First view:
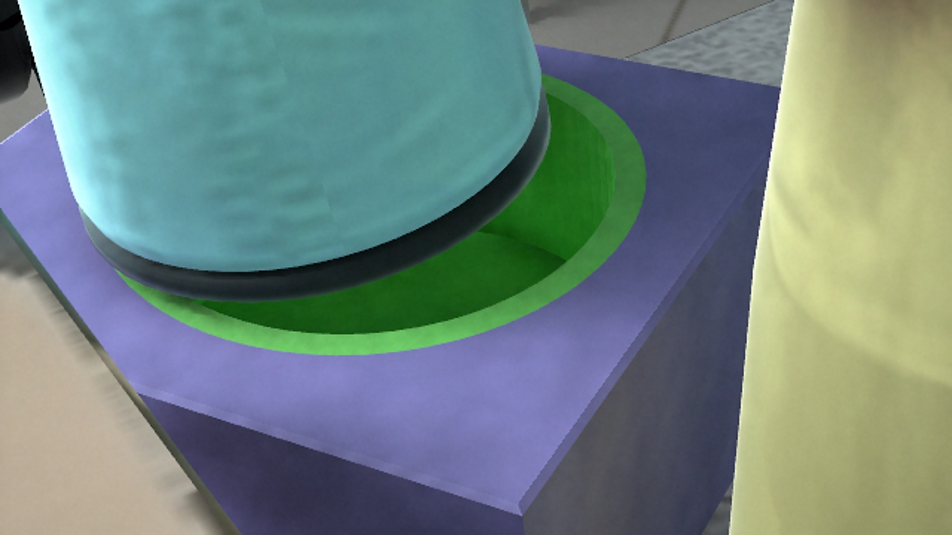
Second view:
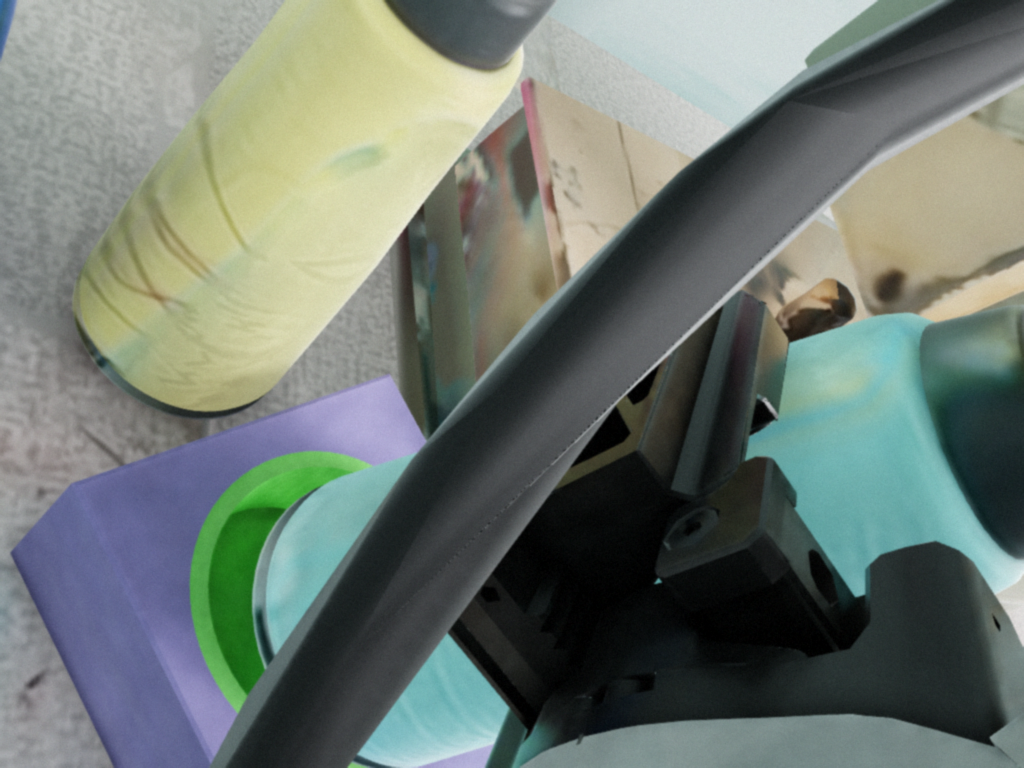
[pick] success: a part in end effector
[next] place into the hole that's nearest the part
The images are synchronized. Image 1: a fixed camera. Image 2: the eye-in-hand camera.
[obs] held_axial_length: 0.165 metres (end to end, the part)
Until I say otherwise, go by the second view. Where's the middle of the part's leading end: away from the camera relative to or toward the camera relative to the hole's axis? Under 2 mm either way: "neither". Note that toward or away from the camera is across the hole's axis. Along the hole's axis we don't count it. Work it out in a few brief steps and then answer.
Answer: The second view: leading end at [376, 618], hole at [346, 603]
The first view: leading end at [310, 163], hole at [364, 184]
Let g be the gap along the axis, d the offset away from the second view's camera, and s the offset downward in the second view
s ≈ 6.7 mm
In the second view it looks 5.1 mm out along the axis: 0.56 g + 0.83 d - 0.02 s = 5.1
In the first view it looks 4.4 mm out along the axis: 0.84 g - 0.41 d + 0.35 s = 4.4
Solving: g = 4.2 mm, d = 3.5 mm
Answer: Away
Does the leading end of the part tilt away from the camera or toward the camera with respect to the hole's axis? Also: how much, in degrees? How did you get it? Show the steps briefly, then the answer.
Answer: If it were straight, the part would be seen about 35° from end-on
It's seen about 38° from end-on
Its rear end leans 38 - 35 = 3° away from the camera, so its leading end points toward the camera
Answer: 3° toward
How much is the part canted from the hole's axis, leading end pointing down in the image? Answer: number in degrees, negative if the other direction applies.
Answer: -6
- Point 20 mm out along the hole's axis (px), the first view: [345, 67]
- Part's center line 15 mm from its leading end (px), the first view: [282, 75]
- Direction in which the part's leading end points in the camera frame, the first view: [0.21, 0.80, 0.56]
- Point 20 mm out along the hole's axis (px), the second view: [388, 581]
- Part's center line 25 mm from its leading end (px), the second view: [439, 599]
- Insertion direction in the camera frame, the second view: [-0.63, 0.43, 0.65]
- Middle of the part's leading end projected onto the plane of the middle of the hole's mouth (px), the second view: [367, 622]
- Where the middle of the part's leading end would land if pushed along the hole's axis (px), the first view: [314, 186]
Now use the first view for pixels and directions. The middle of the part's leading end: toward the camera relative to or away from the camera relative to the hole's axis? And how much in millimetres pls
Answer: 1.8 mm away
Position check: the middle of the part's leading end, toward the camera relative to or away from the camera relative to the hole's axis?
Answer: Away
